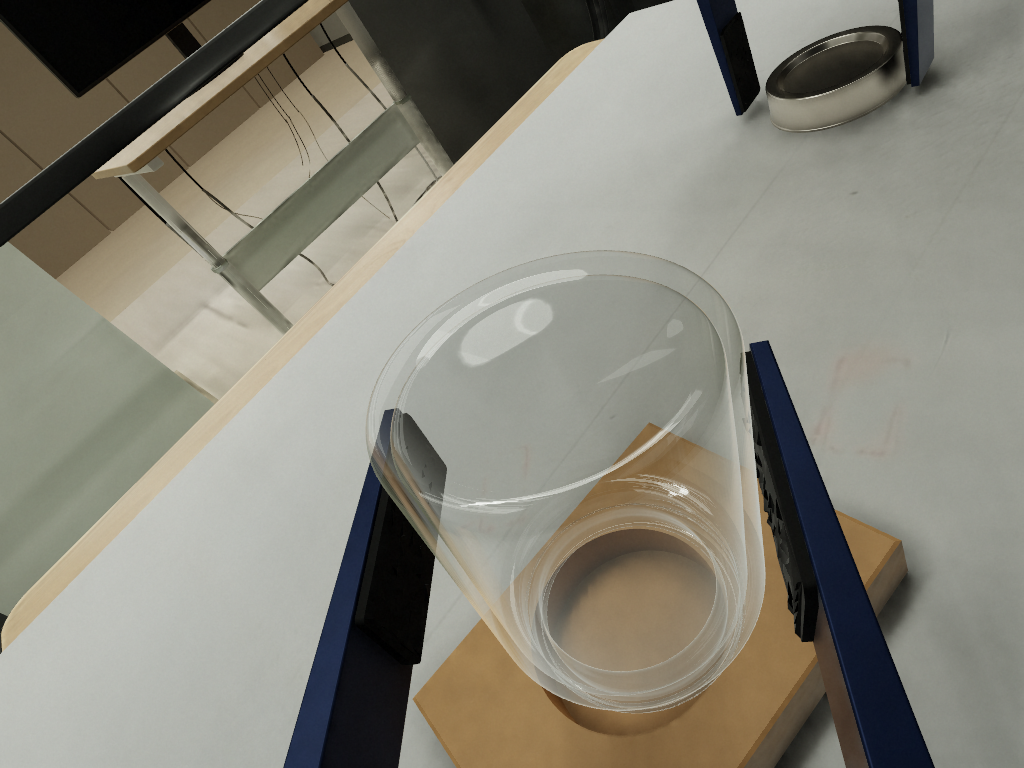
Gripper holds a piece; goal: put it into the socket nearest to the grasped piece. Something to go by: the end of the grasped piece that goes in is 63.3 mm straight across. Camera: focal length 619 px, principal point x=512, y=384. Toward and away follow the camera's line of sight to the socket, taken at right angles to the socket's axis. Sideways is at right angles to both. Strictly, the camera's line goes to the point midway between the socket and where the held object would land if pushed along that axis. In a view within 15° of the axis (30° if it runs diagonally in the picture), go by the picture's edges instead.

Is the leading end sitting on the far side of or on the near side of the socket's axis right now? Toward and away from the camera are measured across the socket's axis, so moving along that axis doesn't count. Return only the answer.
near side

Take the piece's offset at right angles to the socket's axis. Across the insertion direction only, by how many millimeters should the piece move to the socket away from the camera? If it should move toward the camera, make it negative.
+6.6 mm

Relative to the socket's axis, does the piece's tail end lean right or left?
right
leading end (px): x=634, y=605
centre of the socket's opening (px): x=622, y=621
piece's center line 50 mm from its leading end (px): x=597, y=509
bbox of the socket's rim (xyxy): [531, 528, 726, 735]
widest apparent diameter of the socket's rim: 211 px
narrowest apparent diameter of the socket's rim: 191 px
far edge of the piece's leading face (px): x=576, y=540
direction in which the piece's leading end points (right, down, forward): [0.31, 0.70, 0.64]
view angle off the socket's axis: 31°
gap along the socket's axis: 12.4 mm
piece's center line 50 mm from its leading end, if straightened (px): x=561, y=521
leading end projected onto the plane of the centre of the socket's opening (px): x=648, y=622
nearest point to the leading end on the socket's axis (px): x=607, y=604
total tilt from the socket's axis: 11°
